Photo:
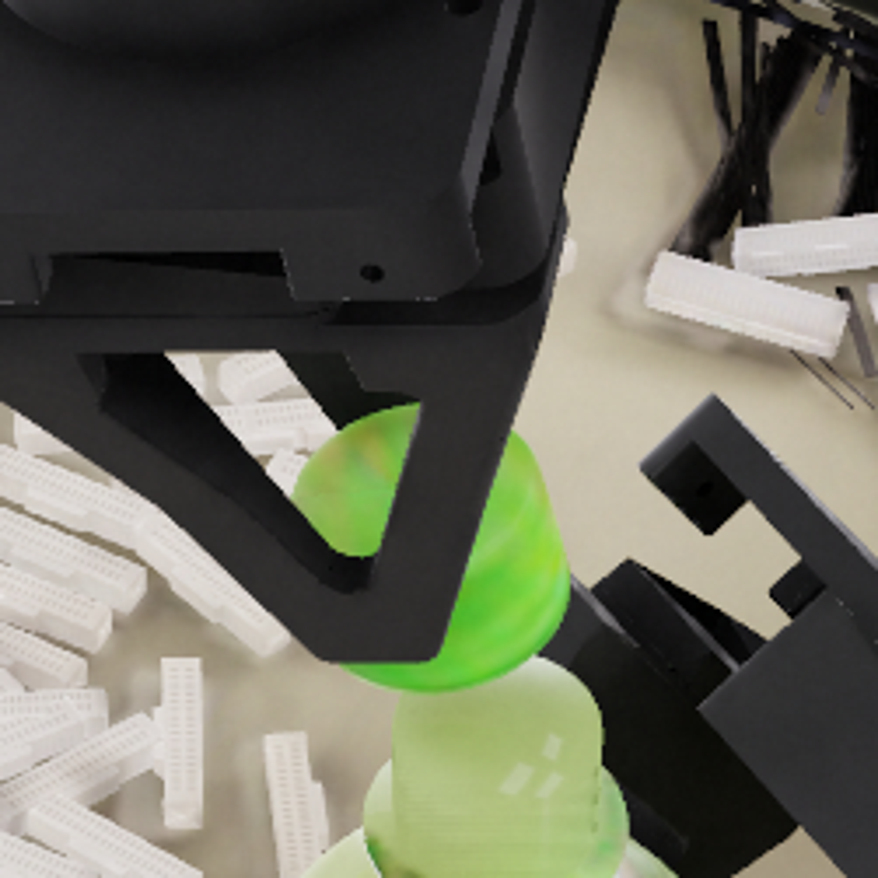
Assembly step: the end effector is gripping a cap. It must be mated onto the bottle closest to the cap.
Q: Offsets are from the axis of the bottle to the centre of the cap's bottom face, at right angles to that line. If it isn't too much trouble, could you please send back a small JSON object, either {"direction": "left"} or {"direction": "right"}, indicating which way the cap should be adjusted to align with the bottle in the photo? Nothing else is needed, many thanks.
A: {"direction": "right"}
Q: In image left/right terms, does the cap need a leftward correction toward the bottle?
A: No
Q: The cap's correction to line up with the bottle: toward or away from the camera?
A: Toward
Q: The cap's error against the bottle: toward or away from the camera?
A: Away
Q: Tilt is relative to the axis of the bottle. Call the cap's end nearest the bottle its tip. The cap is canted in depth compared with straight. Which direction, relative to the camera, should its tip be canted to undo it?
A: Away from the camera
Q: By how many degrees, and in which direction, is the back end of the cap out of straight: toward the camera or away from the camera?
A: 2°, away from the camera
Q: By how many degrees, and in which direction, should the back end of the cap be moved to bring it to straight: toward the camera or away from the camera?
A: 2°, toward the camera
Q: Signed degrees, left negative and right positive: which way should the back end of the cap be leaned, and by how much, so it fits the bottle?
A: +11°
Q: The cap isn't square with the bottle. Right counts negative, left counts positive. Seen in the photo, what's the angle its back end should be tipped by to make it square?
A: -11°
